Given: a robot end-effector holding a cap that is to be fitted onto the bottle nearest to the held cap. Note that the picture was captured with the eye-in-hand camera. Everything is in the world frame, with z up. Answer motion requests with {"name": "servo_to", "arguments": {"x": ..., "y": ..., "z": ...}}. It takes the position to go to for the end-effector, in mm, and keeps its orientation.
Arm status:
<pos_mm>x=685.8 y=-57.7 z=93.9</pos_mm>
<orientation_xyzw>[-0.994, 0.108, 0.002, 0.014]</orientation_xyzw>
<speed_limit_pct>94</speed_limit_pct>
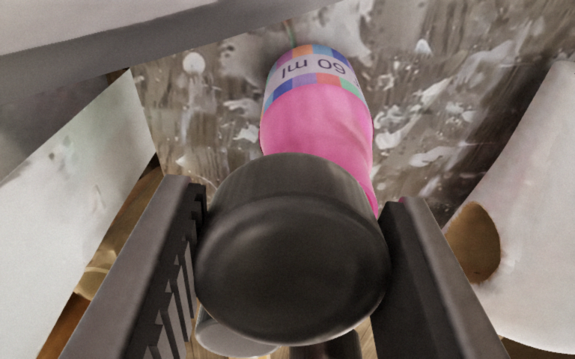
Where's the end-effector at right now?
x=685.8 y=-57.7 z=93.9
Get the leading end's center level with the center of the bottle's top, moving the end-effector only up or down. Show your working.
Now at x=685.8 y=-57.7 z=93.9
Move by x=0.0 y=0.0 z=-10.6
x: 685.8 + 0.0 = 685.8
y: -57.7 + 0.0 = -57.7
z: 93.9 - 10.6 = 83.3
Final answer: {"name": "servo_to", "arguments": {"x": 685.8, "y": -57.7, "z": 83.3}}
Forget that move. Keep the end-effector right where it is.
{"name": "servo_to", "arguments": {"x": 685.8, "y": -57.7, "z": 93.9}}
